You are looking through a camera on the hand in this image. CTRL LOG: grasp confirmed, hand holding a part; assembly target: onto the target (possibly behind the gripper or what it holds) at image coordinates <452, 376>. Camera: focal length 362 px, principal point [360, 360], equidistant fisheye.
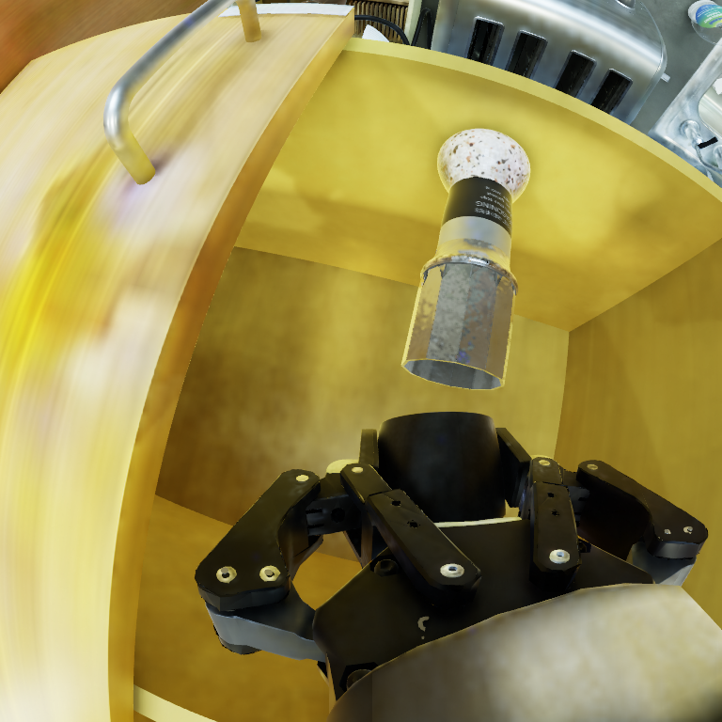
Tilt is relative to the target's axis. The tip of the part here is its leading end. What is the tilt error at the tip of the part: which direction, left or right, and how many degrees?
Left, 15°

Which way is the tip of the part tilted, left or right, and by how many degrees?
Left, 15 degrees

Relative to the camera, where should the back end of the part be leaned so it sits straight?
Away from the camera

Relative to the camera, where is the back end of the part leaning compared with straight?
Toward the camera

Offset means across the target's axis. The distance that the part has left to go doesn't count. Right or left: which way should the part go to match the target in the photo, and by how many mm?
Right, 2 mm

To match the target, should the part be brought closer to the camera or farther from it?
Farther

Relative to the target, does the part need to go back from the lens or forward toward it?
Back from the lens, 5 mm.
